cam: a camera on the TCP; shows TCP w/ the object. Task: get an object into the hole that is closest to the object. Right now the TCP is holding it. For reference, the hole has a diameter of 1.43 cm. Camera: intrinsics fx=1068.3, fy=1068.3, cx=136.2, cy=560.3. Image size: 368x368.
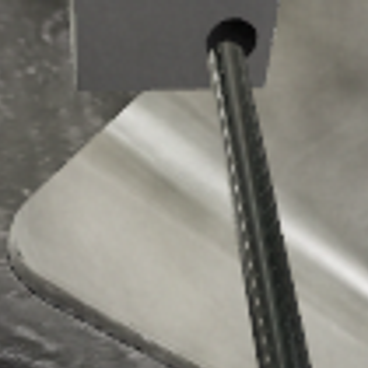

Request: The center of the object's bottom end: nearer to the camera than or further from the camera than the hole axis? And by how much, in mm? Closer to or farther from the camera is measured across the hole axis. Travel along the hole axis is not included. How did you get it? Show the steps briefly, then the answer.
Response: Leading end at (226, 60), hole at (231, 41)
Gap along the axis ≈ 3.9 mm
Pushed straight in, it lands at (224, 50)
Its miss has a component of 6.8 px further from the camera
Scale that way ≈ 3.07 px/mm
Offset = 6.8 / 3.07 = 2.2 mm
Final answer: 2.2 mm further
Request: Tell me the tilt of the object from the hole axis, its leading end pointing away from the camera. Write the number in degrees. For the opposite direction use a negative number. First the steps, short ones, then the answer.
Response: Leading end at (226, 60)
50 mm back along its center line: (243, 150)
If it were straight, that would be at (249, 193)
The difference has a component of 38.3 px nearer to the camera
At about 2.98 px/mm, that's 38.3 / 2.98 = 12.9 mm
Its rear end leans asin(12.9 / 50) = 15° that way, so its leading end points further from the camera
Final answer: 15
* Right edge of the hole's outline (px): (257, 35)
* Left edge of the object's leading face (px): (208, 64)
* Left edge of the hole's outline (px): (206, 48)
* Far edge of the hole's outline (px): (235, 63)
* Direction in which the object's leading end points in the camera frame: [-0.03, -0.75, 0.66]
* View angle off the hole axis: 39 degrees
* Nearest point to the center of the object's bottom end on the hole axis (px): (233, 51)
